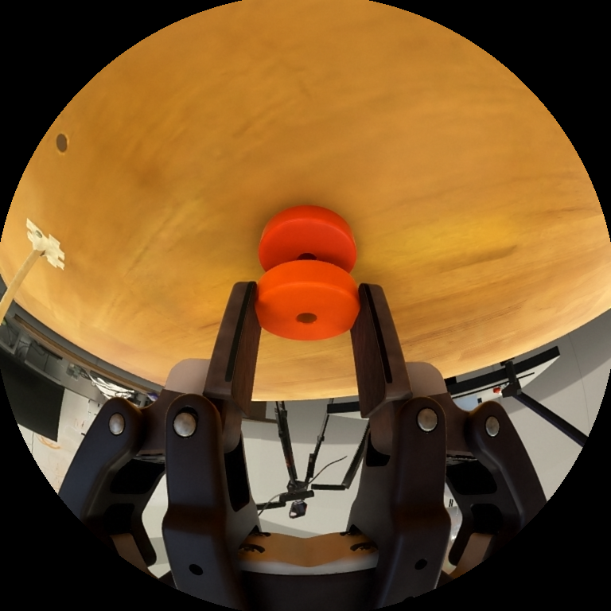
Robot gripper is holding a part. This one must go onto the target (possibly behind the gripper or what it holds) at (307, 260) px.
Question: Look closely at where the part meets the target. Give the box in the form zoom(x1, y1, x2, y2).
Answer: zoom(220, 190, 380, 350)
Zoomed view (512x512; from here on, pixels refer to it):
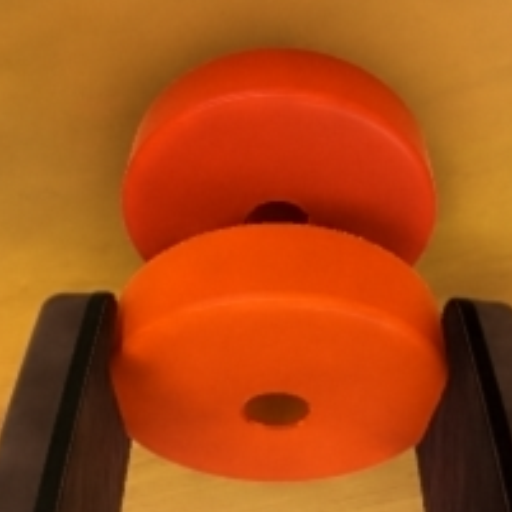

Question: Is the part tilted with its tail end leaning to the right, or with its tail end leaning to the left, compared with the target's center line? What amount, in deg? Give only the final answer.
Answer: 1.2 degrees right

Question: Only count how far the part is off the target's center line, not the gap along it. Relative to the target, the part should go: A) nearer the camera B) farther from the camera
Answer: A
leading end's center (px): (277, 337)
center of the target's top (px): (278, 225)
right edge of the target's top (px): (436, 233)
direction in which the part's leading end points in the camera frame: [0.01, -0.83, 0.56]
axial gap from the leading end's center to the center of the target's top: 11.0 mm
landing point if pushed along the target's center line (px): (279, 265)
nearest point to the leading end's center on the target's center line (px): (275, 299)
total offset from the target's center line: 6.8 mm
